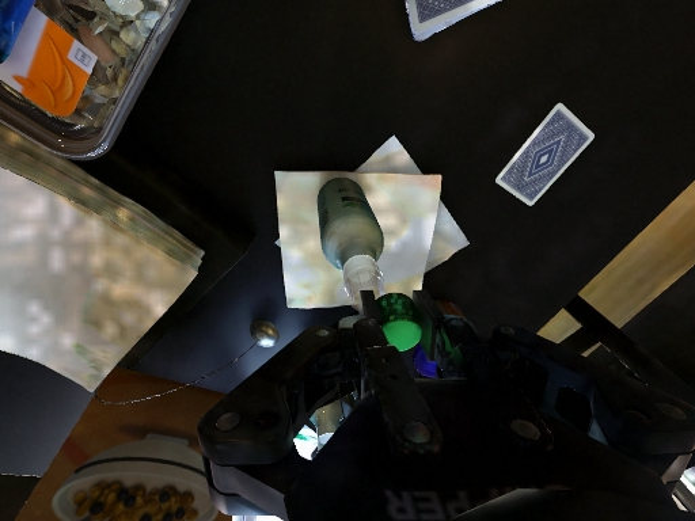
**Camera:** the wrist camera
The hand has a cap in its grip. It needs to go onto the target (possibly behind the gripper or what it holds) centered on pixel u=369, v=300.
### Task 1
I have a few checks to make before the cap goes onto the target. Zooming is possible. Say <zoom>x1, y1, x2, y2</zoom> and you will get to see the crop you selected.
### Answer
<zoom>290, 230, 430, 370</zoom>
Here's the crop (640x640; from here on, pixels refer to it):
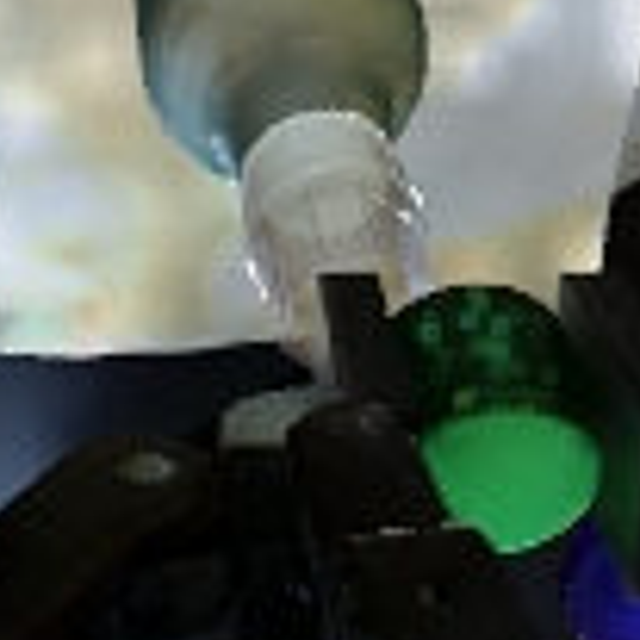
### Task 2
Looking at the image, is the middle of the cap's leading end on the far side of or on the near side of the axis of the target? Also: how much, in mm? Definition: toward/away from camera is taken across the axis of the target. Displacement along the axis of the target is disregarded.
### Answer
Far side, 4.2 mm
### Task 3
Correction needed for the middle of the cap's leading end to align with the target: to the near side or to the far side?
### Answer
Near side
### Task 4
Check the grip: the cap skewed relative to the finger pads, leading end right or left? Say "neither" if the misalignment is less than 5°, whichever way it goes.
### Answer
neither
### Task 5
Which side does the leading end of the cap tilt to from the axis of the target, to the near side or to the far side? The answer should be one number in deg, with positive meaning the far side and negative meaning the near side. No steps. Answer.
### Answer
1.6
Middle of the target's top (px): (360, 318)
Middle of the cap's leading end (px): (465, 363)
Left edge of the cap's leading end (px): (365, 389)
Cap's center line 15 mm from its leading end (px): (489, 452)
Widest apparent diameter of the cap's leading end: 209 px
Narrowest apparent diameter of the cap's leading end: 155 px
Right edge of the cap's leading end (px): (567, 336)
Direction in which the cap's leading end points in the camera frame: [-0.06, -0.53, 0.85]
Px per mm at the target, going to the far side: 6.1
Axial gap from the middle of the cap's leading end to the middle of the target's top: 8.7 mm
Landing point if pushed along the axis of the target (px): (448, 316)
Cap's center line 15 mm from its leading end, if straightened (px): (497, 453)
